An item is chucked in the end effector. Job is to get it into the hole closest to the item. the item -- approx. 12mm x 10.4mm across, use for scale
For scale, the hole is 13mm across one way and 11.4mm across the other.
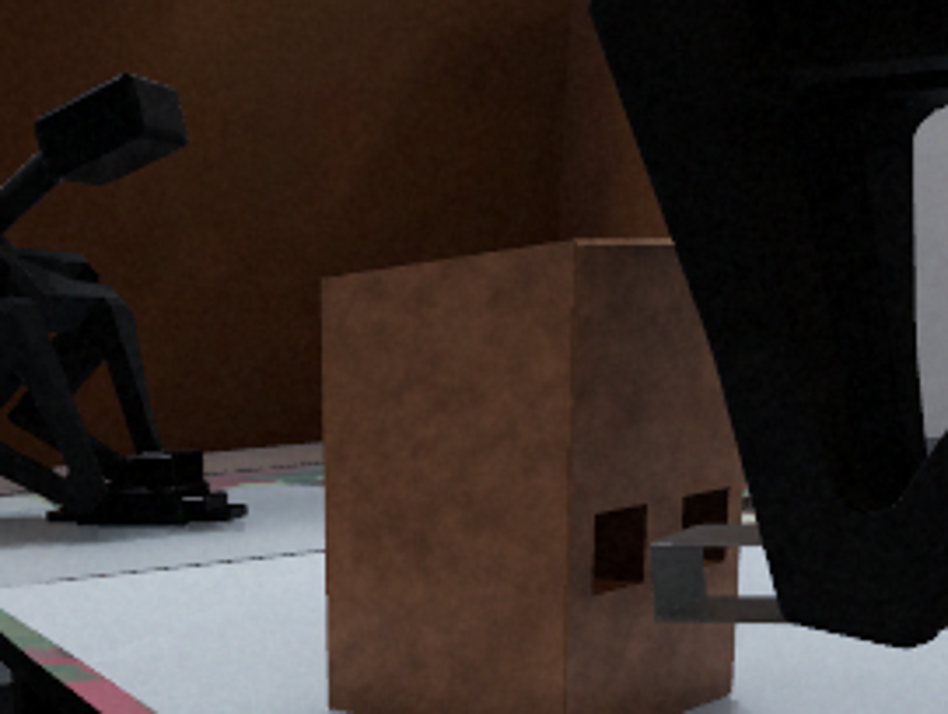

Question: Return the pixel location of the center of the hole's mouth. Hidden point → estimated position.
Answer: (619, 549)
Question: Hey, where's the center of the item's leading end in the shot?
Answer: (675, 572)
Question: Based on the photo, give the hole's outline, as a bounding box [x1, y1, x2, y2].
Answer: [592, 503, 647, 596]
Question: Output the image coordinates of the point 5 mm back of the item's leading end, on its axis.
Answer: (714, 572)
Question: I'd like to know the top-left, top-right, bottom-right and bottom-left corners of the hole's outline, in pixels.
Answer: (594, 514), (647, 503), (644, 582), (592, 596)
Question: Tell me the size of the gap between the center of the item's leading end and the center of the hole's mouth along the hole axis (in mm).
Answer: 10.4 mm
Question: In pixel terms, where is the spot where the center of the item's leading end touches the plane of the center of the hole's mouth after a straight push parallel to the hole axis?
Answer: (599, 566)
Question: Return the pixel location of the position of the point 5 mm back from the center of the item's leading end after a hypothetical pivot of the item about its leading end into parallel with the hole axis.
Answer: (714, 575)
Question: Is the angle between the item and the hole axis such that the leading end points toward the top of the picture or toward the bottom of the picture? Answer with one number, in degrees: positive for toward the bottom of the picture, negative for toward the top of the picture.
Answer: 4.3
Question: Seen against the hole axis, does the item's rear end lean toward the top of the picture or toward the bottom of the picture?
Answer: Up
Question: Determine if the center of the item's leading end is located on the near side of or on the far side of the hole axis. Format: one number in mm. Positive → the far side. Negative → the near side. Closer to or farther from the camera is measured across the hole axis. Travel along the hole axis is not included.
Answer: -4.6
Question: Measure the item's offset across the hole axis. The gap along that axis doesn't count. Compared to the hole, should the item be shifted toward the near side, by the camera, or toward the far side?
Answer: Toward the far side, 4.6 mm.
